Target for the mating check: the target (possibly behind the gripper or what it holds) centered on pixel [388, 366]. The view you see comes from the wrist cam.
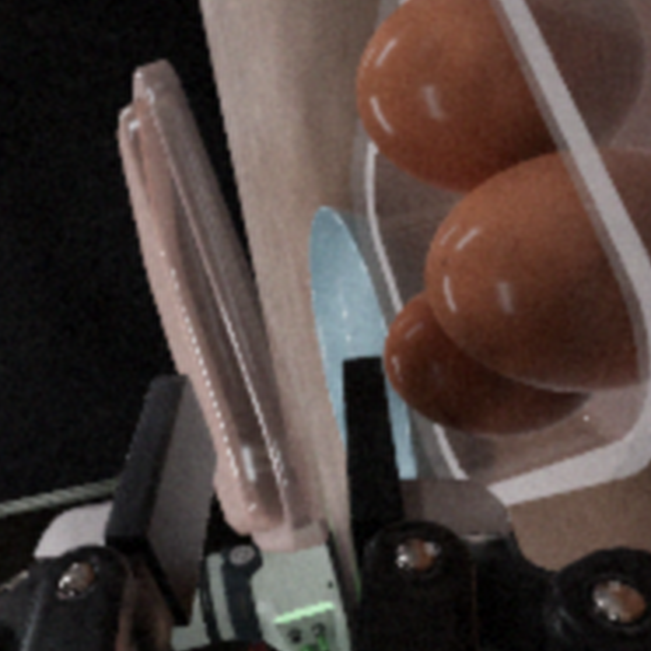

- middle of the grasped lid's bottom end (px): [227, 339]
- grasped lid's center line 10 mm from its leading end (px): [189, 351]
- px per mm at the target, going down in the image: 4.3
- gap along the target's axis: 35.2 mm
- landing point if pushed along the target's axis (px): [366, 308]
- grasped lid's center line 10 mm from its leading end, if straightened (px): [188, 348]

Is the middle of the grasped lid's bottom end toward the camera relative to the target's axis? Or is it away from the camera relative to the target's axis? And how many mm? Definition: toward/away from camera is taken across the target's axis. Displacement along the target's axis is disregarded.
Can't tell exactly from this view: probably between 2.0 mm toward and 11.0 mm away. A closer look or another angle would help.

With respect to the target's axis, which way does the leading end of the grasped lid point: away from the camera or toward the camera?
away

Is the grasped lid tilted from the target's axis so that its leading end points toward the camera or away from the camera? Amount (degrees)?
away, 8 degrees

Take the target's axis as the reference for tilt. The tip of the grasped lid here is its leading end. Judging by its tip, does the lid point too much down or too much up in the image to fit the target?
up

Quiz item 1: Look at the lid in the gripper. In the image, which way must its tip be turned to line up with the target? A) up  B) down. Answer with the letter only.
B

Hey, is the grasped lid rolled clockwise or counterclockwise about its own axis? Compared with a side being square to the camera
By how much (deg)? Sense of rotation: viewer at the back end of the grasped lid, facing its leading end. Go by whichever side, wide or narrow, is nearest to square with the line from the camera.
counterclockwise, 18 degrees
